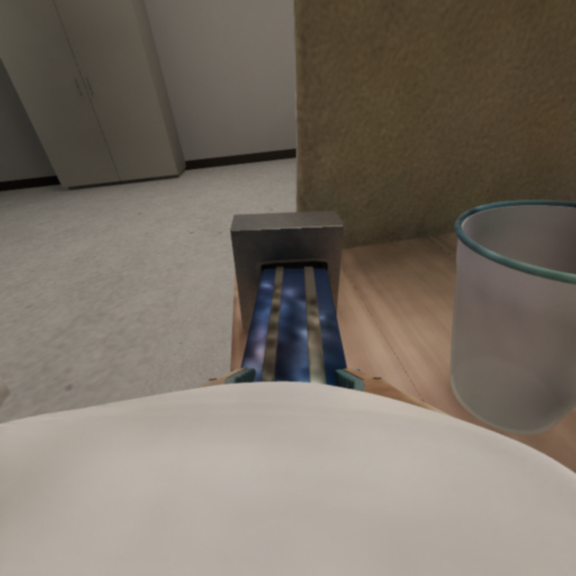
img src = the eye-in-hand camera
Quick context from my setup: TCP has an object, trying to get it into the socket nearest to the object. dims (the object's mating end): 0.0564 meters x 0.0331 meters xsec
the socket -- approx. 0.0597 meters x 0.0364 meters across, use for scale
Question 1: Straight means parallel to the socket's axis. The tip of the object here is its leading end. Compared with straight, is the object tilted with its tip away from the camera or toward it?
It's tilted with its tip away from the camera.
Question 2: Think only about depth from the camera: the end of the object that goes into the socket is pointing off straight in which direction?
Away from the camera
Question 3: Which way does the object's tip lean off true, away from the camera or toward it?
Away
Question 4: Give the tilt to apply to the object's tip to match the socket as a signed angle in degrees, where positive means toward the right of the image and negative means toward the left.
-5°
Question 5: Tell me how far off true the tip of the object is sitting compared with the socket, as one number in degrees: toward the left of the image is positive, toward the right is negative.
-5°
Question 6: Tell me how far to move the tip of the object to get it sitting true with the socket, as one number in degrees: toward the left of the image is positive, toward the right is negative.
5°
